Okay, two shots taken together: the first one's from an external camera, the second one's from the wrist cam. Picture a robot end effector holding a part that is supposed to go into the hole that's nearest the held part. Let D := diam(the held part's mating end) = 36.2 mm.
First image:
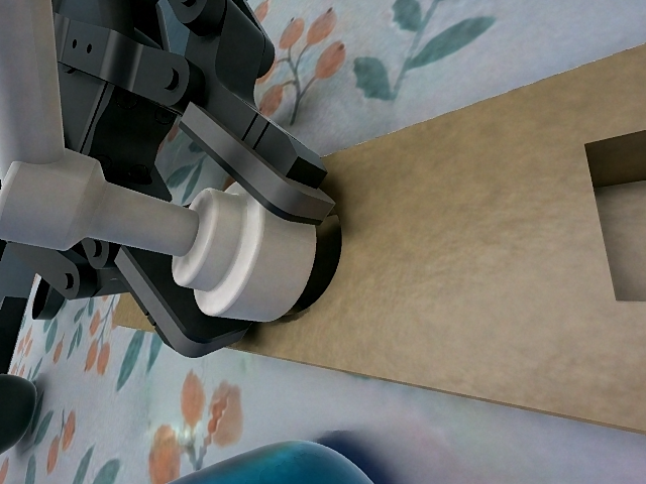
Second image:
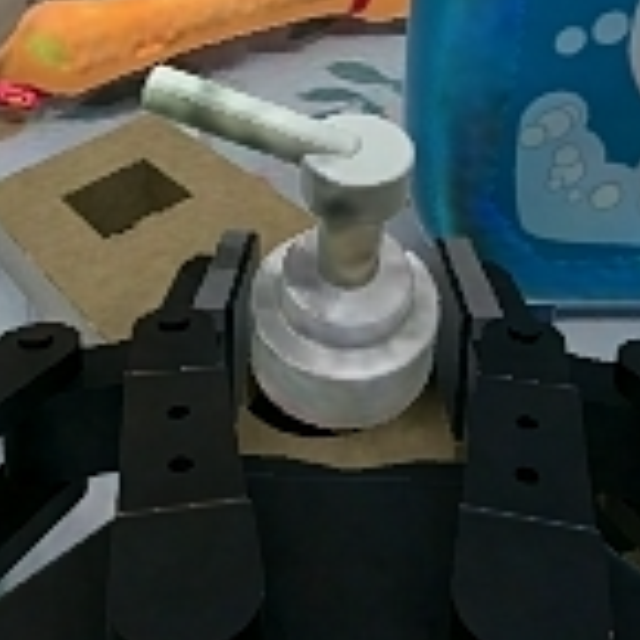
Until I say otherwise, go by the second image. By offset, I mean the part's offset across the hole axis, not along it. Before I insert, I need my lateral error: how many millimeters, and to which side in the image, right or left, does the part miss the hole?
3.5 mm, right
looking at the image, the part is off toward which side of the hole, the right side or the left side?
the right side
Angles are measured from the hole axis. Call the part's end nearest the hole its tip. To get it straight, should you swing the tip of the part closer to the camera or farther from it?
closer
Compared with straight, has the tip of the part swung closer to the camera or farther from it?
farther
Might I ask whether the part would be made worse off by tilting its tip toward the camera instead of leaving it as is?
No
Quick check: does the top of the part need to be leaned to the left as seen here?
Yes.
